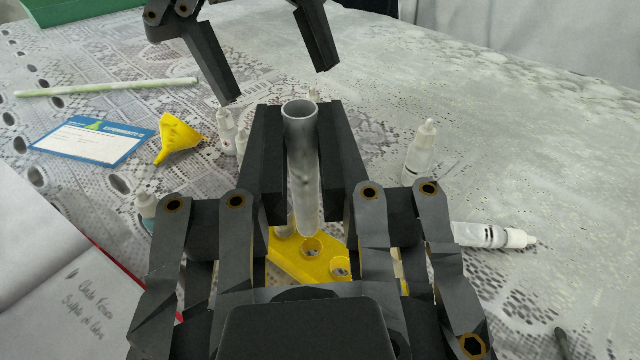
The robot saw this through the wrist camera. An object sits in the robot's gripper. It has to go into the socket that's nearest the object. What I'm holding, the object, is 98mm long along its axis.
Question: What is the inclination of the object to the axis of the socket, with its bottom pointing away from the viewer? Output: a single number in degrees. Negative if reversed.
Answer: 1

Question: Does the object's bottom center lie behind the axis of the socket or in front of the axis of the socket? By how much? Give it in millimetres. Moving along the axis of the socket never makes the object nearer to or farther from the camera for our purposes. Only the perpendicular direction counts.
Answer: In front, 4.4 mm

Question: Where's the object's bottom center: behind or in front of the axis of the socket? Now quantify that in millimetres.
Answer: In front, 4.4 mm

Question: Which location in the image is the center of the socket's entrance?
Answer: (311, 246)

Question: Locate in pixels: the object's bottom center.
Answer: (308, 230)

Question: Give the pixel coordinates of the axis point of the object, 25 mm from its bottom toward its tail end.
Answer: (306, 207)

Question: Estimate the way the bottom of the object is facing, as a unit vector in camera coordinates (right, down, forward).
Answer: [0.01, 0.69, 0.73]

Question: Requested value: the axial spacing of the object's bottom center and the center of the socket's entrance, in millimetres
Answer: 28.2 mm

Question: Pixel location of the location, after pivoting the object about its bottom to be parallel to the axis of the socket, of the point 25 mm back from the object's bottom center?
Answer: (306, 207)

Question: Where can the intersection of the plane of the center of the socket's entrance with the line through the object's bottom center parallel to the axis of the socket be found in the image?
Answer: (309, 251)
